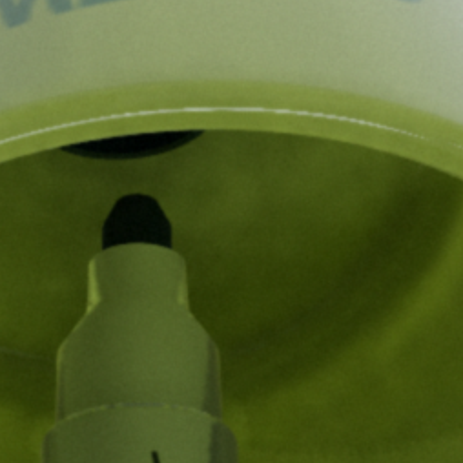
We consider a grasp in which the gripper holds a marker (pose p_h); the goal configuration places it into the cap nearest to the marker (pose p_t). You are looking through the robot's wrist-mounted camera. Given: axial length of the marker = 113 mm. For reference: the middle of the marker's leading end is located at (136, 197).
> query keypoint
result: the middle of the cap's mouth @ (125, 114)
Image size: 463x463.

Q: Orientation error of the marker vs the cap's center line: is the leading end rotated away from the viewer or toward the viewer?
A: Away
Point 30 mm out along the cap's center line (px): (148, 405)
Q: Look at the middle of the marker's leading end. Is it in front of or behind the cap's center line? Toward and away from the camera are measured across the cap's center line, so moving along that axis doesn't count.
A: In front
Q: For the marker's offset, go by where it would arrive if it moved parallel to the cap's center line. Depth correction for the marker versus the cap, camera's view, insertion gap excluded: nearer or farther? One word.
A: farther
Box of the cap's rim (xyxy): [46, 73, 203, 153]
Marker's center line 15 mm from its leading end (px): (138, 343)
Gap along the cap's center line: 10.6 mm
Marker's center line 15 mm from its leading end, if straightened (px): (148, 346)
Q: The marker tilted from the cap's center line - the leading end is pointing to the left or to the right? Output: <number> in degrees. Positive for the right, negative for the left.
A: 3
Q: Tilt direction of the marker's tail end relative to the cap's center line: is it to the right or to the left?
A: Left
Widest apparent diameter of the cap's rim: 157 px
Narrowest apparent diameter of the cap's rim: 79 px
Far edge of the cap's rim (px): (128, 153)
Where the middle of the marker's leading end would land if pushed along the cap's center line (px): (128, 96)
